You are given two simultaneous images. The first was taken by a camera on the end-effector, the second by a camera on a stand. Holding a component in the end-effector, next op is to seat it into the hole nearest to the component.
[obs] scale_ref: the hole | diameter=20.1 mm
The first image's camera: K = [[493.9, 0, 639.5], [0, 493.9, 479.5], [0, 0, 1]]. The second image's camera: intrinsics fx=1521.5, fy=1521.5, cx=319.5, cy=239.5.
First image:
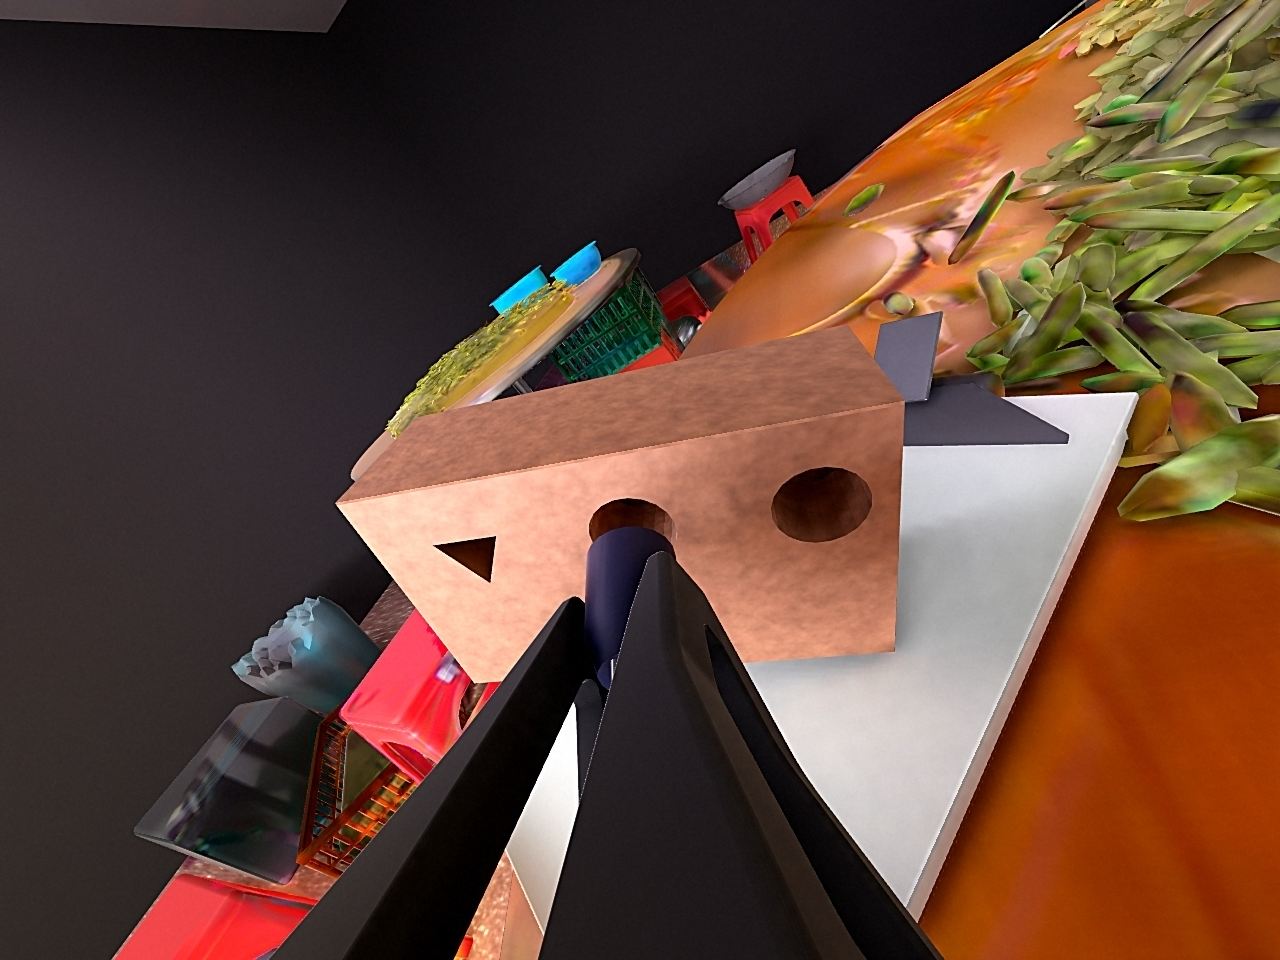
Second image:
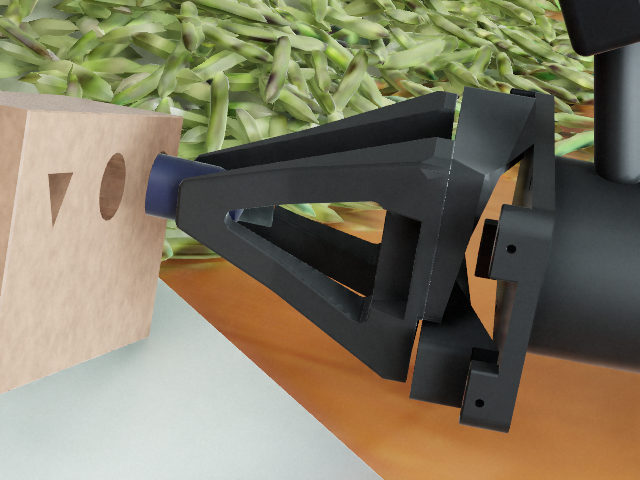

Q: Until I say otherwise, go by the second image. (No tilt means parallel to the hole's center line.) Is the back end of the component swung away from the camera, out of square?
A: Yes
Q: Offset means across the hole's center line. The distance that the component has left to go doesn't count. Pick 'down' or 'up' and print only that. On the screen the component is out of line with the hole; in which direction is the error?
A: up
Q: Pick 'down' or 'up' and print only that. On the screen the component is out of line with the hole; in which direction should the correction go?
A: down
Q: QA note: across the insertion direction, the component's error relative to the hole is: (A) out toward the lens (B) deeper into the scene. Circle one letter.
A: B
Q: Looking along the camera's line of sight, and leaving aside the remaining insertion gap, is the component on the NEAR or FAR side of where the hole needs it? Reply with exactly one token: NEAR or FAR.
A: FAR
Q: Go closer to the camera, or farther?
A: Closer.
